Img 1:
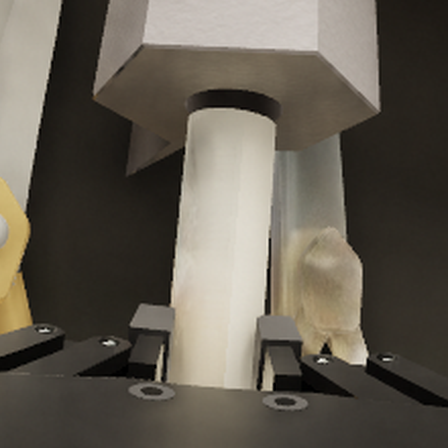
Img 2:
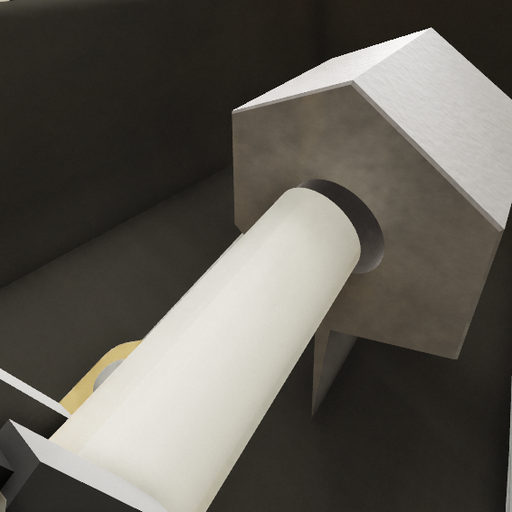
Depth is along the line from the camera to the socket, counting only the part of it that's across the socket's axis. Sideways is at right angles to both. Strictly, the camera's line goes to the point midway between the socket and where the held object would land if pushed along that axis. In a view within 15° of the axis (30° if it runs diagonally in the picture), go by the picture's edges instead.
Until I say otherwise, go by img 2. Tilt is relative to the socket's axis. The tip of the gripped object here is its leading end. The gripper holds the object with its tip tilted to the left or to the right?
The tip is tilted to the left.
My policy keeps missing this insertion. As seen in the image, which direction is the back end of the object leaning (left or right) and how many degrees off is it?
Right, 2.8 degrees
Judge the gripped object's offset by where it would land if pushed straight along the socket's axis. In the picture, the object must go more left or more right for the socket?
More right
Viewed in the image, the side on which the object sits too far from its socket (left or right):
Left
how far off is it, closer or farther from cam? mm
closer, 1.4 mm
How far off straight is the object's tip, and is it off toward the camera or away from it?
2.8°, toward the camera
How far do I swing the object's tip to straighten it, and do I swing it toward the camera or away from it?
2.8°, away from the camera
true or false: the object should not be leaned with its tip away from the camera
false
